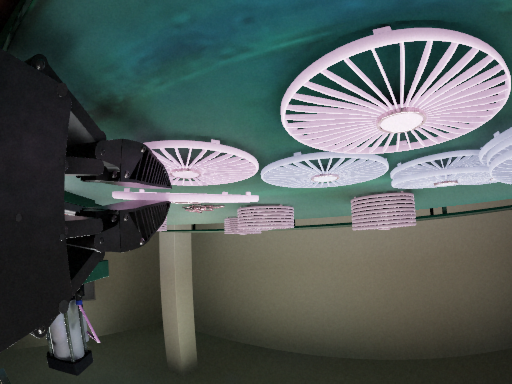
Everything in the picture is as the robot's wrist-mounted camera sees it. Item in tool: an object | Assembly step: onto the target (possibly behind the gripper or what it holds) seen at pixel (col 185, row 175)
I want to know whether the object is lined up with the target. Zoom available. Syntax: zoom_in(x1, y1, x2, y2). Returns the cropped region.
zoom_in(90, 90, 280, 280)
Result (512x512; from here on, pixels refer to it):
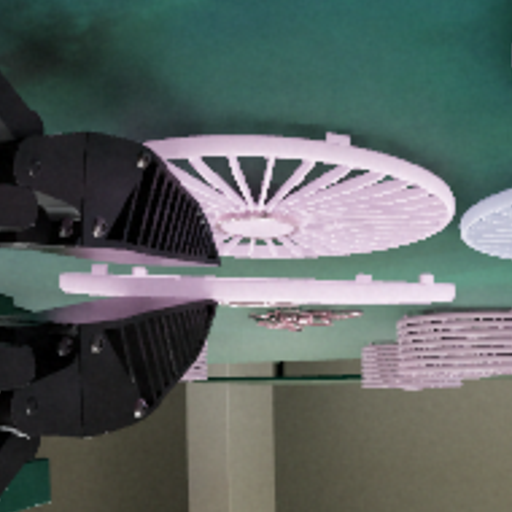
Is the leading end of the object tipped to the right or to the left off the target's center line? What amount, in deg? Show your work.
Leading end at (257, 270)
10 mm back along its center line: (256, 298)
If it were straight, that would be at (256, 298)
The difference has a component of 0.1 px to the left
At about 2.76 px/mm, that's 0.1 / 2.76 = 0.0 mm
Its rear end leans asin(0.0 / 10) = 0° that way
So: 0°
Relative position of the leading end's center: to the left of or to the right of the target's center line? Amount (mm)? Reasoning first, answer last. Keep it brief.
Leading end at (257, 270), target at (256, 230)
Gap along the axis ≈ 14.3 mm
Pushed straight on, it lands at (258, 231)
Its miss has a component of 2.0 px to the right
Scale that way ≈ 2.74 px/mm
Offset = 2.0 / 2.74 = 0.7 mm
So: 0.7 mm right
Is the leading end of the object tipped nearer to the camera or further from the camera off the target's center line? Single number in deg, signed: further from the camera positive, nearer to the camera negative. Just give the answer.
-10
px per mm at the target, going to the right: 2.8
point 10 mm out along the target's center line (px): (255, 257)
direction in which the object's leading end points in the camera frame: [0.03, -1.00, 0.01]
